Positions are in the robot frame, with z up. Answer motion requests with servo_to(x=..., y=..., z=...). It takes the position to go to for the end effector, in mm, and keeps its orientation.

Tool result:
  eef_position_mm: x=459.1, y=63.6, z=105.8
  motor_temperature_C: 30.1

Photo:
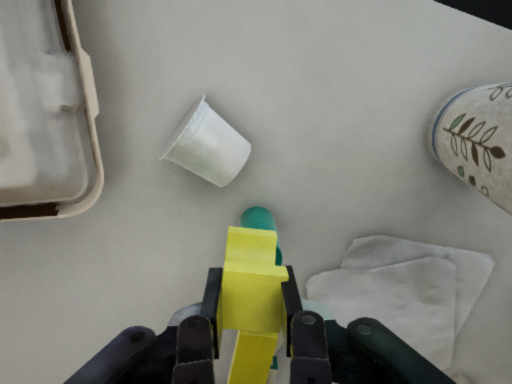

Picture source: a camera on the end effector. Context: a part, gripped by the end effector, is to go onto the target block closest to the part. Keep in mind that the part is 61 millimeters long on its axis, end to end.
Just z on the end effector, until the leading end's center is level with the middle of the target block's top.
servo_to(x=459.1, y=63.6, z=103.8)
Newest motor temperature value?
30.1 C
